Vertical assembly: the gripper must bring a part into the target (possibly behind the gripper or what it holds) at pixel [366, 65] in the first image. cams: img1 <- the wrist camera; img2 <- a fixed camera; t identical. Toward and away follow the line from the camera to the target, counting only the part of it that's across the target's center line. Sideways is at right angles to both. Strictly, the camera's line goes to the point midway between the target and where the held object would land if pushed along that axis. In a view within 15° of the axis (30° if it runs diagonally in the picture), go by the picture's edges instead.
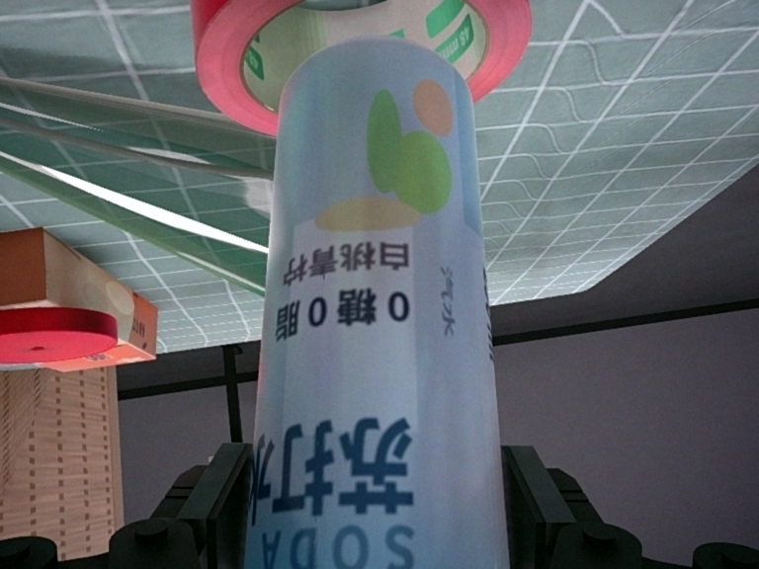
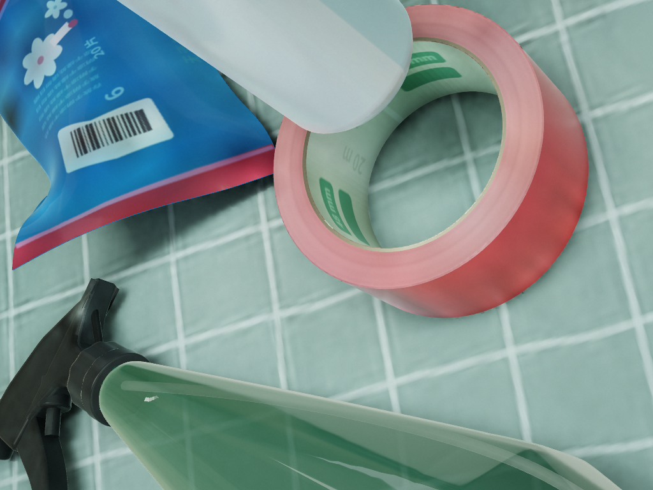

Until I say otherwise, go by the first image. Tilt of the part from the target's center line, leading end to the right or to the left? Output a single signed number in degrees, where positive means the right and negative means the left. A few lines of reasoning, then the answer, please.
Leading end at [376, 92]
50 mm back along its center line: [376, 253]
If it were straight, that would be at [404, 266]
The difference has a component of 25.2 px to the left
At about 4.03 px/mm, that's 25.2 / 4.03 = 6.3 mm
Its back end leans asin(6.3 / 50) = 7° that way, so its leading end points to the right
So: 7
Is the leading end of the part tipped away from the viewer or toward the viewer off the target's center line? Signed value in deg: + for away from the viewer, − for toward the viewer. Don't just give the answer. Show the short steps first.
If it were straight, the part would be seen about 61° from end-on
It's seen about 48° from end-on
Its back end leans 61 - 48 = 13° toward the viewer, so its leading end points away from the viewer
So: 13
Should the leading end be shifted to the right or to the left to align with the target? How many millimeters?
left, 1.7 mm
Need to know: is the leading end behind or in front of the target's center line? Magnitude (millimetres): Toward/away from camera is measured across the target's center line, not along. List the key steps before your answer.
The first image: leading end at [376, 92], target at [366, 65]
The second image: leading end at [360, 73], target at [399, 142]
Let g be the gap along the axis, d the offset away from the first image's camera, and s the offset to the right in the first image
s ≈ 1.7 mm
In the first image it looks 7.2 mm out along the axis: 0.85 g + 0.52 d = 7.2
In the second image it looks 23.8 mm out along the axis: 0.56 g - 0.73 d - 0.4 s = 23.8
Solving: g = 19.7 mm, d = -18.4 mm
So: in front, 18.4 mm
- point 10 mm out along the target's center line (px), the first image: [370, 95]
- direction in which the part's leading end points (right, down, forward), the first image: [0.00, -0.90, 0.44]
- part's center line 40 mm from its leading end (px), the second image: [279, 10]
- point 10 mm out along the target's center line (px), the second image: [386, 132]
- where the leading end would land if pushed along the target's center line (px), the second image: [388, 95]
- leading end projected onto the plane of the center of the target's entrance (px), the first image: [366, 28]
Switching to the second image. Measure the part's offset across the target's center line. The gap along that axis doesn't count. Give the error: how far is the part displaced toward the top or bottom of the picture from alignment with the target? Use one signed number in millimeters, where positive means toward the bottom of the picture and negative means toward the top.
-10.2 mm
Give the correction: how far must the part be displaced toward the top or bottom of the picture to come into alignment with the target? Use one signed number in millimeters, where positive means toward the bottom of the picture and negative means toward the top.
+10.2 mm
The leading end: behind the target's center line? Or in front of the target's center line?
behind
